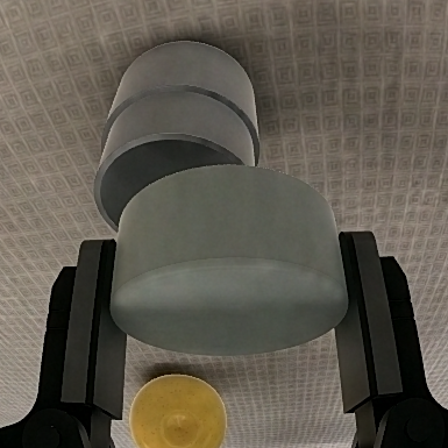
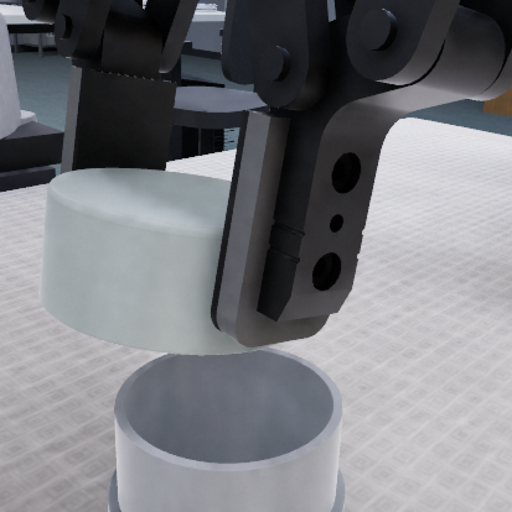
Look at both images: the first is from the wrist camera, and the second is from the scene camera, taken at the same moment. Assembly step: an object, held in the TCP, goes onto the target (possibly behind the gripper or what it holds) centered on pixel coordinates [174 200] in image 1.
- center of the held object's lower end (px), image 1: [227, 235]
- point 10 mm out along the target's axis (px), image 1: [171, 227]
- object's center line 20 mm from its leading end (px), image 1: [229, 313]
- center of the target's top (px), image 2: [230, 397]
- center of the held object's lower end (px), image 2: [174, 302]
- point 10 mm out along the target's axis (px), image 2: [231, 353]
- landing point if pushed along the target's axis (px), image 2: [175, 373]
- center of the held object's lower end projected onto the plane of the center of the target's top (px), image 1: [226, 189]

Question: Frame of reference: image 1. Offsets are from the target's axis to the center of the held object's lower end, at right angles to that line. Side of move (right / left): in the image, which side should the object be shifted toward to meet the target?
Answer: Left

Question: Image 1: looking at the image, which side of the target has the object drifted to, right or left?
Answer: right

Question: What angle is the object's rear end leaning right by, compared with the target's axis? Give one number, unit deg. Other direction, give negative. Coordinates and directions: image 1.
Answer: 1

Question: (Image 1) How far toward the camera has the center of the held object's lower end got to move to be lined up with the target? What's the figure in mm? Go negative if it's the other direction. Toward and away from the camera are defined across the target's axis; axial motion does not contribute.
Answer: -5

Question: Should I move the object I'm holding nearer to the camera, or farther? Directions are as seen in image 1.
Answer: I should move it farther.

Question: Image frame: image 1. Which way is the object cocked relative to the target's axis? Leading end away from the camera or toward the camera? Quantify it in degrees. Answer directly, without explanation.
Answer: toward, 9°

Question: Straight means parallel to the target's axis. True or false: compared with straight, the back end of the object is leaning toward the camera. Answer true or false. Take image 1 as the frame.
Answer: false

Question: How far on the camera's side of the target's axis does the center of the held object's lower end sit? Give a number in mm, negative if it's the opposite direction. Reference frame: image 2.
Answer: -10

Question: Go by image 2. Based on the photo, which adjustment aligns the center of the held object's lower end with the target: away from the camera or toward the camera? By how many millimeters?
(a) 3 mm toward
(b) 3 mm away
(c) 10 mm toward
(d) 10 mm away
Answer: c
